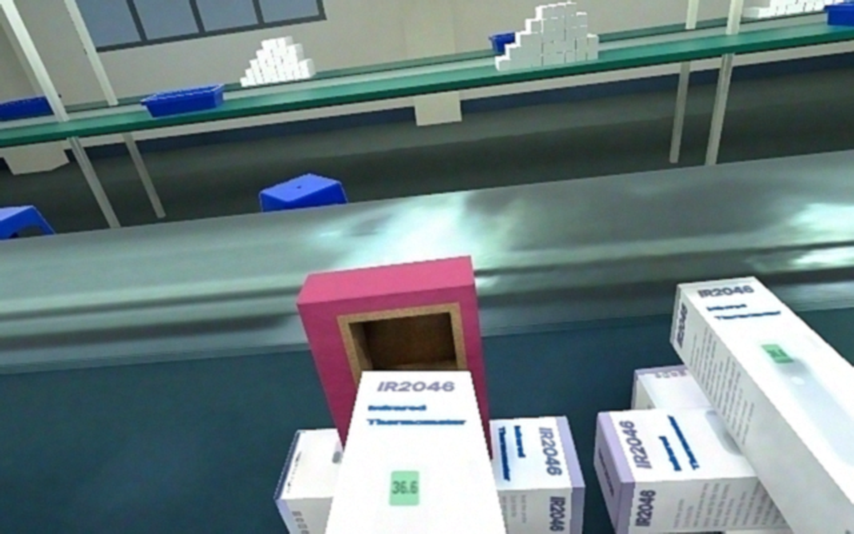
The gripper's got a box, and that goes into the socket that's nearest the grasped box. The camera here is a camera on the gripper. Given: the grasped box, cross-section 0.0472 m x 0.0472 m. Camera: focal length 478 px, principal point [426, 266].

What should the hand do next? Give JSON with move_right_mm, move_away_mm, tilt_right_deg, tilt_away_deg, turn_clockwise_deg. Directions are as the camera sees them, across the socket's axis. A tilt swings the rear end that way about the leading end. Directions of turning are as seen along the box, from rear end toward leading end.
{"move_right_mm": -5.7, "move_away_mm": -13.5, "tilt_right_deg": -1, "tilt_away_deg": 14, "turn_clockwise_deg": -8}

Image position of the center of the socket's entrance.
[406, 357]

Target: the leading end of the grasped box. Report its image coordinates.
[416, 417]

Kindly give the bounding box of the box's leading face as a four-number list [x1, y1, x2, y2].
[363, 370, 469, 461]

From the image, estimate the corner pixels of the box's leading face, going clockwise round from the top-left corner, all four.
[363, 370], [469, 370], [466, 461], [365, 461]

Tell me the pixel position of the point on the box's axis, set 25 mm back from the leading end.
[416, 452]

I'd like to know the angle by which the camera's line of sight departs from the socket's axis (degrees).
40

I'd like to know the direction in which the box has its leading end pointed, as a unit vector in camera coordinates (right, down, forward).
[-0.02, -0.26, 0.96]

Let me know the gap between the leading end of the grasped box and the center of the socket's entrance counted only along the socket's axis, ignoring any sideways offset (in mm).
25.4

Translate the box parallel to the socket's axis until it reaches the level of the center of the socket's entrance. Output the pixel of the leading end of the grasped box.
[417, 378]
